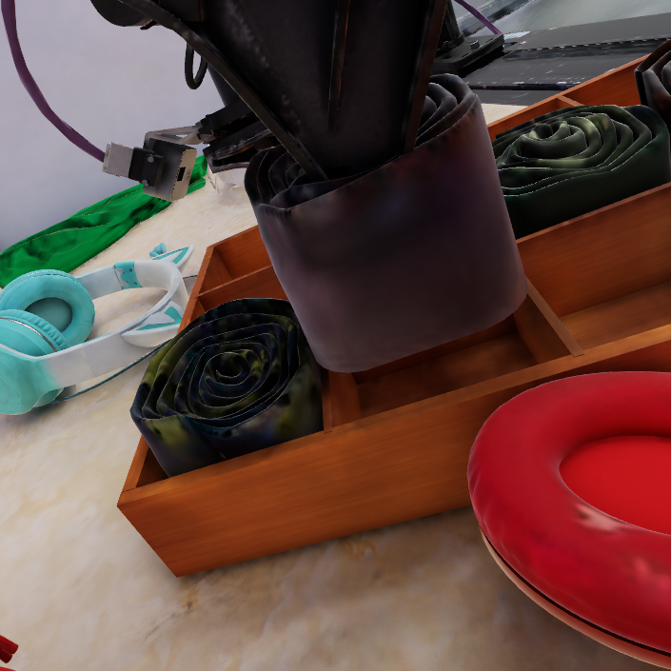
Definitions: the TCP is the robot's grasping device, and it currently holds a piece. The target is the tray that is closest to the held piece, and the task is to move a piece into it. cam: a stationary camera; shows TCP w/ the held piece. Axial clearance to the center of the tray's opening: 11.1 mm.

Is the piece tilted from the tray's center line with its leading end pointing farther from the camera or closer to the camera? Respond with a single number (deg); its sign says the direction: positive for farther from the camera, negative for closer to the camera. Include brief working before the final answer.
If it were straight, the piece would be seen about 60° from end-on
It's seen about 61° from end-on
Its back end leans 61 - 60 = 1° farther from the camera, so its leading end points closer to the camera
So: -1
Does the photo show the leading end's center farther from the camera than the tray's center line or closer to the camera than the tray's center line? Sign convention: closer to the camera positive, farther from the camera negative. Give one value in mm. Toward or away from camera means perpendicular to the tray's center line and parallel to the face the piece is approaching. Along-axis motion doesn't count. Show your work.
Leading end at (407, 299), tray at (422, 330)
Gap along the axis ≈ 11.1 mm
Pushed straight in, it lands at (415, 321)
Its miss has a component of 10.7 px farther from the camera
Scale that way ≈ 1.33 px/mm
Offset = 10.7 / 1.33 = 8.0 mm
So: -8.0
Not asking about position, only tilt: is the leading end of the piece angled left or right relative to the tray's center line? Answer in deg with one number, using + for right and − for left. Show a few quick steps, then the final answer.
Leading end at (407, 299)
50 mm back along its center line: (363, 188)
If it were straight, that would be at (365, 187)
The difference has a component of 2.1 px left
At about 2.88 px/mm, that's 2.1 / 2.88 = 0.7 mm
Its back end leans asin(0.7 / 50) = 1° that way, so its leading end points right
So: 1
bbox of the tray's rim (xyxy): [323, 251, 571, 427]
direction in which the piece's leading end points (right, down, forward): [0.45, 0.77, 0.45]
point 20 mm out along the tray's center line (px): (407, 289)
